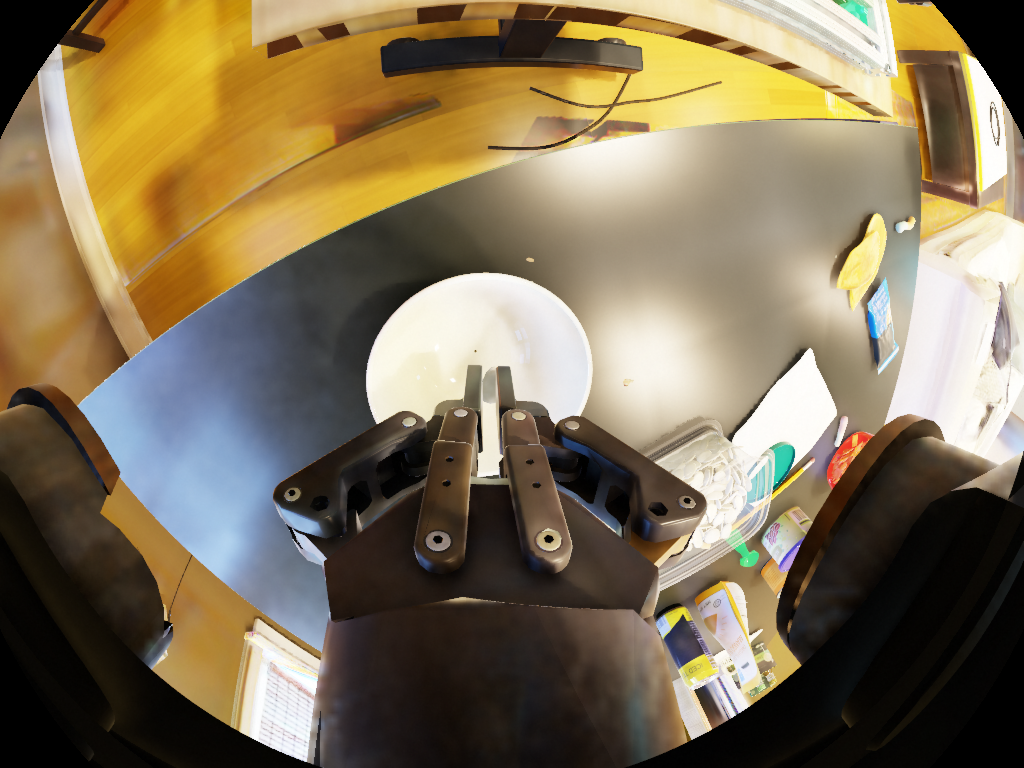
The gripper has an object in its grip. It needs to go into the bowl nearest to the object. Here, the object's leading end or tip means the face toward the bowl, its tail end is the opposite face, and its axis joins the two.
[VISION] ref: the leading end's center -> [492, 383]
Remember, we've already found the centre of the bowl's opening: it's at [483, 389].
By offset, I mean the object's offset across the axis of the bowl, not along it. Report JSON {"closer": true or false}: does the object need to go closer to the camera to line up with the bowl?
{"closer": false}
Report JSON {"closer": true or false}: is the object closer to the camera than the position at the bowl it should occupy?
{"closer": true}
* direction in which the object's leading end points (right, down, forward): [-0.13, -0.54, 0.83]
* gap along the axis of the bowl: 8.1 mm
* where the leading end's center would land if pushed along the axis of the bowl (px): [490, 375]
